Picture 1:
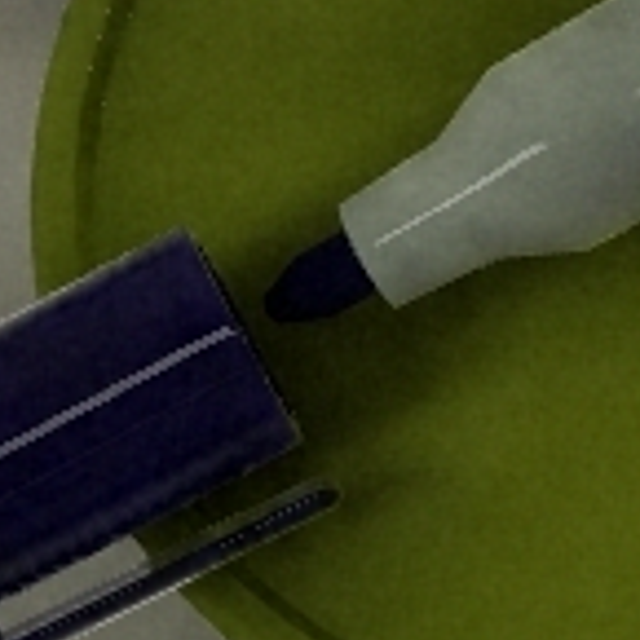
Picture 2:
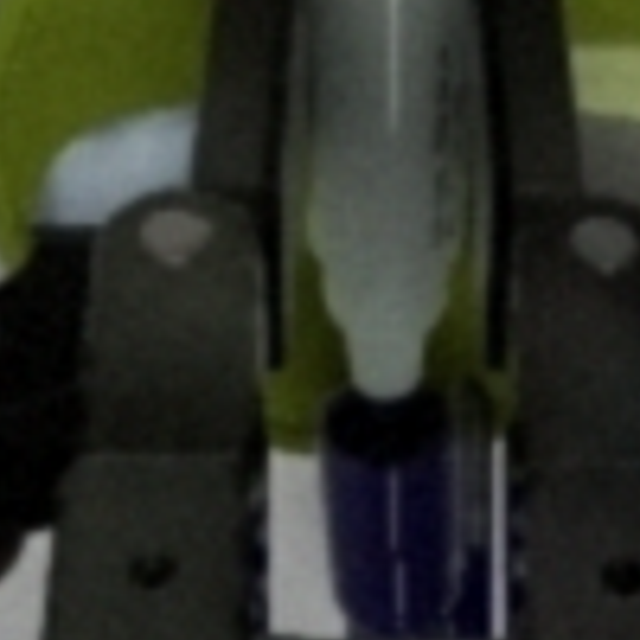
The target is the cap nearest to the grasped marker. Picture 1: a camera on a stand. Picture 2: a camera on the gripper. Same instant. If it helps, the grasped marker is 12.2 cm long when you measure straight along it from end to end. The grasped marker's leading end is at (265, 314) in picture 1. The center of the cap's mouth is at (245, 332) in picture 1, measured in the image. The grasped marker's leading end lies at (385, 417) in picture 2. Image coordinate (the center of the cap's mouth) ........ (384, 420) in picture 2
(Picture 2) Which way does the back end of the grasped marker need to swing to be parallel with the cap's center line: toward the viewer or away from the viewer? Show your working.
If it were straight, the grasped marker would be seen about 49° from end-on
It's seen about 38° from end-on
Its back end leans 49 - 38 = 11° toward the viewer, so its leading end points away from the viewer
Answer: Away
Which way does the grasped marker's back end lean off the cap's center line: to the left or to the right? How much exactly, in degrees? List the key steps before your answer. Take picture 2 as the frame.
Leading end at (385, 417)
50 mm back along its center line: (387, 66)
If it were straight, that would be at (359, 11)
The difference has a component of 23.6 px to the right
At about 10.74 px/mm, that's 23.6 / 10.74 = 2.2 mm
Its back end leans asin(2.2 / 50) = 3° that way, so its leading end points to the left
Answer: Right, 3°
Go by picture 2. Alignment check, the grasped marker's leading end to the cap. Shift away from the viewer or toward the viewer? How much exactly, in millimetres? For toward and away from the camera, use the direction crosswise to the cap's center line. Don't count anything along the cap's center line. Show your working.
Picture 2: leading end at (385, 417), cap at (384, 420)
Picture 1: leading end at (265, 314), cap at (245, 332)
Let g be the gap along the axis, d the offset away from picture 2's camera, and s the offset to the right in picture 2
s ≈ 0.1 mm
In picture 2 it looks 0.2 mm out along the axis: 0.75 g + 0.66 d = 0.2
In picture 1 it looks 1.6 mm out along the axis: 1.0 g + 0.04 d - 0.01 s = 1.6
Solving: g = 1.7 mm, d = -1.6 mm
Answer: Away, 1.6 mm
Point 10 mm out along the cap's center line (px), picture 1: (385, 256)
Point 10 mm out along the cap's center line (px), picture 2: (379, 346)
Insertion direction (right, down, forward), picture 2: [0.06, 0.89, 0.46]
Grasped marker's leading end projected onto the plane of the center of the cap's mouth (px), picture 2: (386, 429)
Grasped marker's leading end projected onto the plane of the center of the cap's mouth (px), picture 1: (241, 326)
